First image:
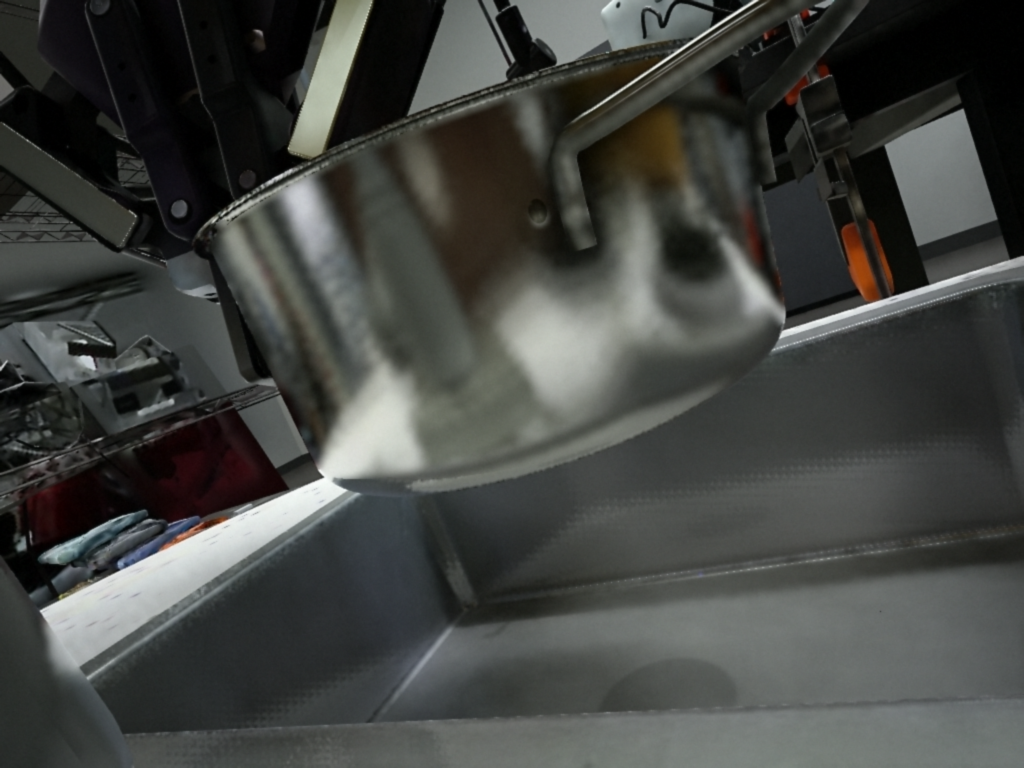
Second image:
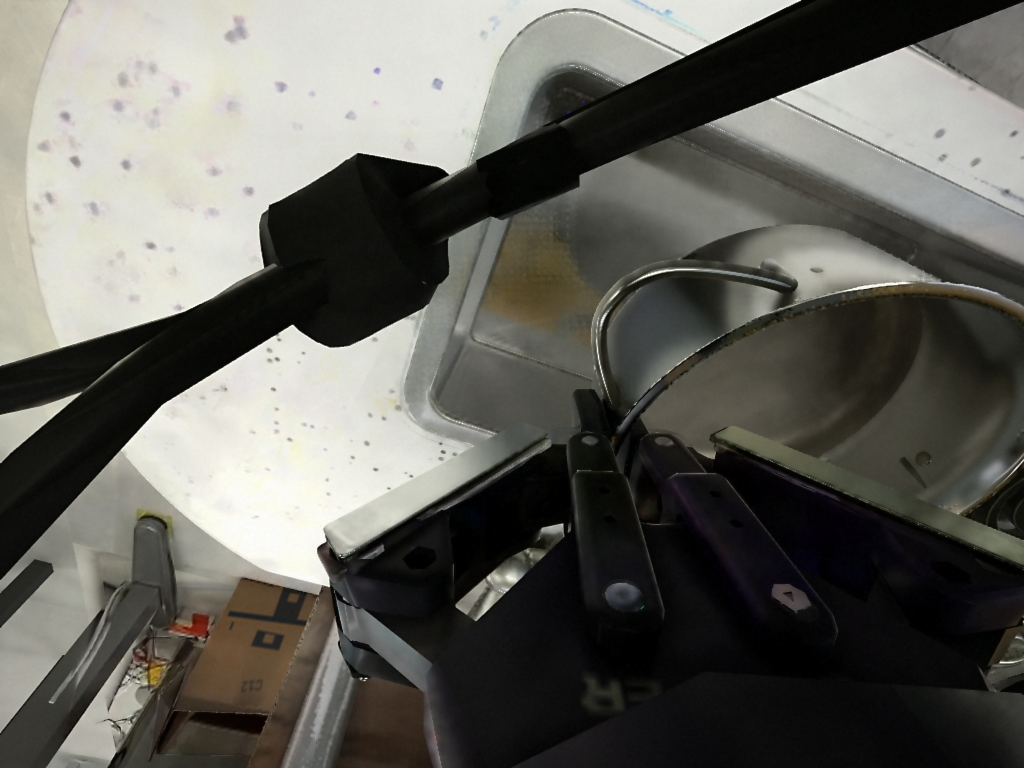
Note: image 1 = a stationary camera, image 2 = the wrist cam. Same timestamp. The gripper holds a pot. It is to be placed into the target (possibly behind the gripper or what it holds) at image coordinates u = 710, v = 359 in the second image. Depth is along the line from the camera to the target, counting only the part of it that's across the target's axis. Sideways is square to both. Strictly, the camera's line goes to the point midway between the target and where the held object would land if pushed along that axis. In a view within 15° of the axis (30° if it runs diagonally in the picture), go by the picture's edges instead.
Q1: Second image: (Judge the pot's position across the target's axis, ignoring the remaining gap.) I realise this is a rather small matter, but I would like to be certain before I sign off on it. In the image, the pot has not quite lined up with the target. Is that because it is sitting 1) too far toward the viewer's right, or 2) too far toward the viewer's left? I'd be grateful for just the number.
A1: 1

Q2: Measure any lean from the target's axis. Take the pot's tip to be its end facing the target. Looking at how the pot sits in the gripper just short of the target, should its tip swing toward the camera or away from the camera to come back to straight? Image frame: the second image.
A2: Its tip should swing 5° away from the camera.

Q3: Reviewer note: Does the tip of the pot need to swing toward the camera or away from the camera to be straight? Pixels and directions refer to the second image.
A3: The tip needs to swing 5° away from the camera.

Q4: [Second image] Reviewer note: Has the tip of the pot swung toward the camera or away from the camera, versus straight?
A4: The tip has swung 5° toward the camera.

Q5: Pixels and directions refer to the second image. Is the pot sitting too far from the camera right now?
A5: No

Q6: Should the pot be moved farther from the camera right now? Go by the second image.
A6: Yes

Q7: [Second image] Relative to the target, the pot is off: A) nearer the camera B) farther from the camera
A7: A
